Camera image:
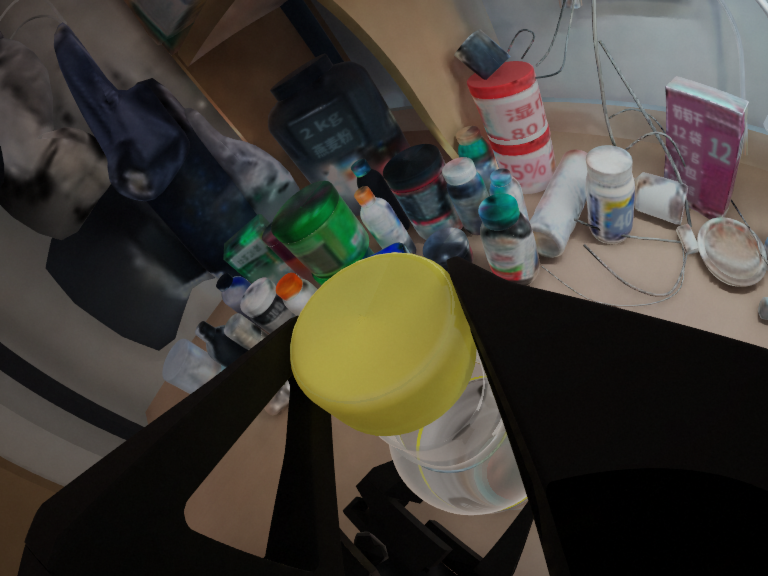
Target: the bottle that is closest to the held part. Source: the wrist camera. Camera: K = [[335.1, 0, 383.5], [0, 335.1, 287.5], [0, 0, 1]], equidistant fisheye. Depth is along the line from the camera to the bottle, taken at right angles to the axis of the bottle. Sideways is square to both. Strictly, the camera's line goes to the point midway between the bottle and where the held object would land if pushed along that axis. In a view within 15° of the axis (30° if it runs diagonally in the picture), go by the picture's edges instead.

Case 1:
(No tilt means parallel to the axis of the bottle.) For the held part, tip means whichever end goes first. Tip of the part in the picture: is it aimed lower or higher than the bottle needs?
lower
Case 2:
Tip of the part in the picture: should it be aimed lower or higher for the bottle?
higher
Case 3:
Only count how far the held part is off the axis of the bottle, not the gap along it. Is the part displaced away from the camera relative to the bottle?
Yes
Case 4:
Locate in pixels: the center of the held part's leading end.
(395, 358)
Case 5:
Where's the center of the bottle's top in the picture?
(422, 385)
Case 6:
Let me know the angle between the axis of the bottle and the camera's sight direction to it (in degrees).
30 deg
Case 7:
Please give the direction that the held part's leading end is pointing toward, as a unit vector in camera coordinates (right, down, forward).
[0.39, 0.63, 0.67]
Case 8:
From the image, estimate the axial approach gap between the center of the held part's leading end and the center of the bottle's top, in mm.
12.2 mm
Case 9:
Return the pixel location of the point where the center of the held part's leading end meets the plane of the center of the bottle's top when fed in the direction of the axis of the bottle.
(414, 375)
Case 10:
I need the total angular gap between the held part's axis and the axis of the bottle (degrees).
6 deg
